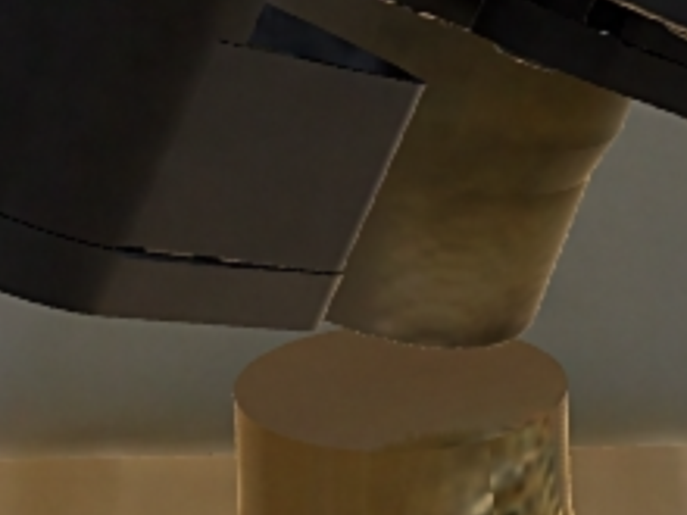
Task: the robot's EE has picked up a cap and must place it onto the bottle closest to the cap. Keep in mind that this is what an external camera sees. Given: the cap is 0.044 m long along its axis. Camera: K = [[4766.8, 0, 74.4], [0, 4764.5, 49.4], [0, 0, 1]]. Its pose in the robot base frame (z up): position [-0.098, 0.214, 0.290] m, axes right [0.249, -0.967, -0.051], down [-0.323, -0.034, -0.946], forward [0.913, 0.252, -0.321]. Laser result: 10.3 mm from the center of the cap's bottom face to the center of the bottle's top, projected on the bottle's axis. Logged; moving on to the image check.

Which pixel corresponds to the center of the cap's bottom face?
[363, 263]
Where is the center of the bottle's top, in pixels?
[400, 385]
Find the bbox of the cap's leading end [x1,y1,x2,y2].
[191, 179, 534, 351]
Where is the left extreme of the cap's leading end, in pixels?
[190, 215]
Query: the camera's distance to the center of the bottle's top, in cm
36.0 cm
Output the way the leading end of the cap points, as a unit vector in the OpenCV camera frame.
[-0.27, 0.89, 0.36]
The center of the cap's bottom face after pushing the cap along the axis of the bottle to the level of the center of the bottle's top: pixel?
[367, 391]
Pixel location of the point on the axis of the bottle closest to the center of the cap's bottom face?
[396, 257]
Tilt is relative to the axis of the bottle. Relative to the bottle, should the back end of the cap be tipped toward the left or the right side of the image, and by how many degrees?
Toward the left side, 18.6 degrees
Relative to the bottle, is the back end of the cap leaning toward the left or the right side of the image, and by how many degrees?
Toward the right side, 18.6 degrees
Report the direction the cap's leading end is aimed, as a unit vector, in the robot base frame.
[-0.03, 0.32, -0.95]
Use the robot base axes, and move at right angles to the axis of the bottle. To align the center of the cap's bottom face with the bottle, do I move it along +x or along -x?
+x
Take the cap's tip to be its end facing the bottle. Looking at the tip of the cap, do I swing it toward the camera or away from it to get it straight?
Toward
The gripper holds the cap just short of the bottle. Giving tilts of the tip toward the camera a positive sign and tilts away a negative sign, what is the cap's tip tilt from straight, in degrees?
-2.1°
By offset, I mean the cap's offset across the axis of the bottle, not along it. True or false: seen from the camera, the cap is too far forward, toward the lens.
True
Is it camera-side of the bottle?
Yes.
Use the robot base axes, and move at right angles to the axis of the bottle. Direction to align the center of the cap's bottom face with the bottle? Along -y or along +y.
-y
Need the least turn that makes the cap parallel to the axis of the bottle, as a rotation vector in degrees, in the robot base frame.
[-19, -2, 0]
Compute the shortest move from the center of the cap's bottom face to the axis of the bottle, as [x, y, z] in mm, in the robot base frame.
[1.4, -2.2, 0.0]
